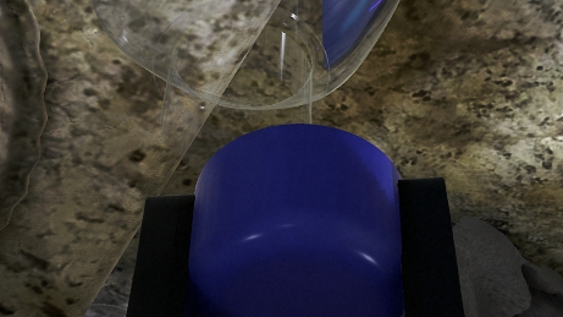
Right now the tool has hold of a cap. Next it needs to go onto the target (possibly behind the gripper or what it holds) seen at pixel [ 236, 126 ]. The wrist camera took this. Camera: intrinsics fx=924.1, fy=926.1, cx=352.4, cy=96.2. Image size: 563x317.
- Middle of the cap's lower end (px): (300, 201)
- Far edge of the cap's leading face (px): (293, 269)
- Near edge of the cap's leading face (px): (308, 122)
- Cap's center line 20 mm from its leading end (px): (298, 310)
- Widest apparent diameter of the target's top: 152 px
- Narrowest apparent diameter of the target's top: 112 px
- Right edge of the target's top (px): (312, 130)
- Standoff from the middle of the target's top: 20.8 mm
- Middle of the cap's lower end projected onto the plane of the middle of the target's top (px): (302, 109)
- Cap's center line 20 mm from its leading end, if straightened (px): (298, 311)

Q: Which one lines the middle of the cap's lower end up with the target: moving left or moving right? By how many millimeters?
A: Left, 10.8 mm

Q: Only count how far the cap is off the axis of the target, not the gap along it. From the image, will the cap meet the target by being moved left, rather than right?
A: Yes

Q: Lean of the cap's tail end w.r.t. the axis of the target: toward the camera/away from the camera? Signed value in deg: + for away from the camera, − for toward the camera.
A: -1

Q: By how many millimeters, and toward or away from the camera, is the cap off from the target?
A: 4.7 mm toward the camera.

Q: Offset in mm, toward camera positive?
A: 4.7 mm

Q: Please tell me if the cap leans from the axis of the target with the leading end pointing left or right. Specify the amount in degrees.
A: 0°

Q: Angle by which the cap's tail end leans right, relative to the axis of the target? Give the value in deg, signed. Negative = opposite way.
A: 0
